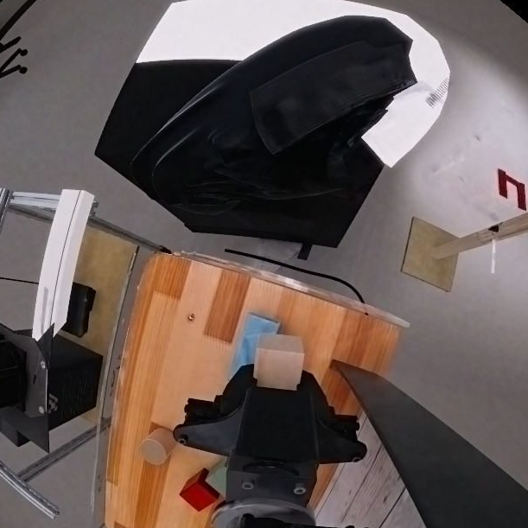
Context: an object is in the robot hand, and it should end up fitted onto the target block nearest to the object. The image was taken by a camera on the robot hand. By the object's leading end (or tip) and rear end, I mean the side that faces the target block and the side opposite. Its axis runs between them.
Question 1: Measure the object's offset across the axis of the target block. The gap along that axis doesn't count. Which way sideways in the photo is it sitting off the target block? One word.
right
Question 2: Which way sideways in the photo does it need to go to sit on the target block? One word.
left
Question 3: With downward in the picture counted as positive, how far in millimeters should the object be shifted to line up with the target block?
-10.4 mm
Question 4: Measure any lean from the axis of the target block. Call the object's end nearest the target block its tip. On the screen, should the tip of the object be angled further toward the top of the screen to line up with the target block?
No
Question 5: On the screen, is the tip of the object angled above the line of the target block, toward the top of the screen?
Yes
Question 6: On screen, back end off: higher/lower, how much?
Lower, 15°
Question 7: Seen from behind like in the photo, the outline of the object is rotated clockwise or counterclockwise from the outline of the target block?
counterclockwise
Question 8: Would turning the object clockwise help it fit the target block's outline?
Yes.
